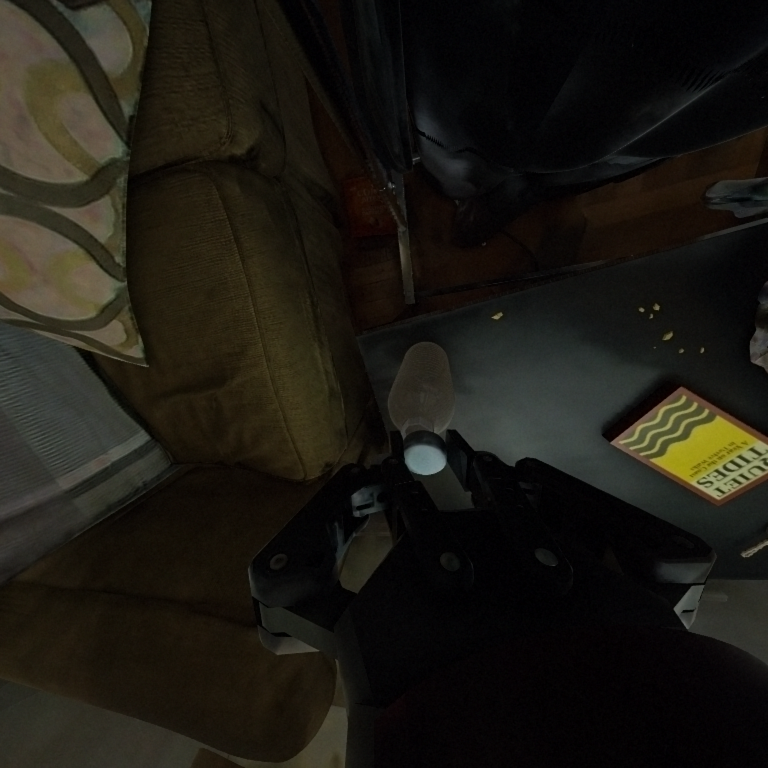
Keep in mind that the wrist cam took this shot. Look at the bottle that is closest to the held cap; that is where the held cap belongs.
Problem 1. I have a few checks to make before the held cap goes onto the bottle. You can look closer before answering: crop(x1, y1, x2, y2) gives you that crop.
crop(370, 390, 470, 490)
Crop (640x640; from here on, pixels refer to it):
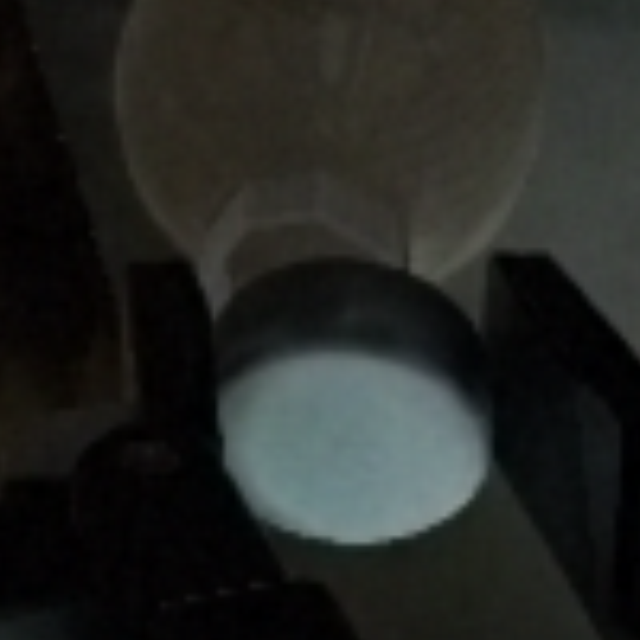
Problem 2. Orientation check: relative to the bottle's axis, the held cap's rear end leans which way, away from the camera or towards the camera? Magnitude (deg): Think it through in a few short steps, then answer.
If it were straight, the held cap would be seen about 36° from end-on
It's seen about 45° from end-on
Its rear end leans 45 - 36 = 9° away from the camera, so its leading end points towards the camera
=> 9 degrees away
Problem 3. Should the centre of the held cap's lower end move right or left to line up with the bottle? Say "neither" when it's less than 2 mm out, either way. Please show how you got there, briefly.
Leading end at (344, 360), bottle at (300, 299)
Gap along the axis ≈ 11.6 mm
Pushed straight on, it lands at (347, 299)
Its miss has a component of 46.6 px right
Scale that way ≈ 8.69 px/mm
Offset = 46.6 / 8.69 = 5.4 mm
=> Left
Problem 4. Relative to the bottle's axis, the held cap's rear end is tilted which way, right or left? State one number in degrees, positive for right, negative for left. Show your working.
Leading end at (344, 360)
10 mm back along its center line: (342, 429)
If it were straight, that would be at (342, 418)
The difference has a component of 0.9 px right
At about 9.81 px/mm, that's 0.9 / 9.81 = 0.1 mm
Its rear end leans asin(0.1 / 10) = 1° that way, so its leading end points left
=> 1
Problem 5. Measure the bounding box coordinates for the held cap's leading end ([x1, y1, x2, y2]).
[208, 254, 486, 456]
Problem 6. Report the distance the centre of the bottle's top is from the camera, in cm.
18.6 cm
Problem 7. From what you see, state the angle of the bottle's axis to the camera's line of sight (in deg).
34
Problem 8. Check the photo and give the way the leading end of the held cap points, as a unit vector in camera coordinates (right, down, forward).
[0.17, -0.51, 0.85]
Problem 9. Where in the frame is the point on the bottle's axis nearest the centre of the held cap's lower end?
(295, 359)
